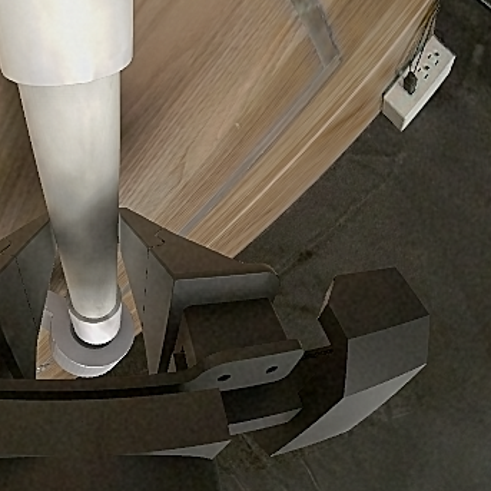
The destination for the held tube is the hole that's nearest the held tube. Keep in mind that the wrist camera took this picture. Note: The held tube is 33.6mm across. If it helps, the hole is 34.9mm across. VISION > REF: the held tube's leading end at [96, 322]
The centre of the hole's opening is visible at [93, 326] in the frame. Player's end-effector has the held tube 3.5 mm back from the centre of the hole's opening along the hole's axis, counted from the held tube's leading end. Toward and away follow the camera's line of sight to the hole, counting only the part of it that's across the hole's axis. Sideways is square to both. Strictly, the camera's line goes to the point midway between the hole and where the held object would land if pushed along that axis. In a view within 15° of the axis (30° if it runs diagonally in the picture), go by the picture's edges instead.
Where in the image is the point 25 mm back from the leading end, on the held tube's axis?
[95, 309]

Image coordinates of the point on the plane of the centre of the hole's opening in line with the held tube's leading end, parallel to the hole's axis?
[96, 323]

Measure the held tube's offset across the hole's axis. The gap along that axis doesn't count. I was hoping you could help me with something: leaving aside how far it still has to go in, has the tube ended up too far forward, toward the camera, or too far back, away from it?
back

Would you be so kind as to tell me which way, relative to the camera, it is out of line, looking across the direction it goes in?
Away from the camera

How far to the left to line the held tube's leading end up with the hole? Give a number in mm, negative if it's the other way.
0.9

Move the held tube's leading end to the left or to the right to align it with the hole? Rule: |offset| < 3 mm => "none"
none
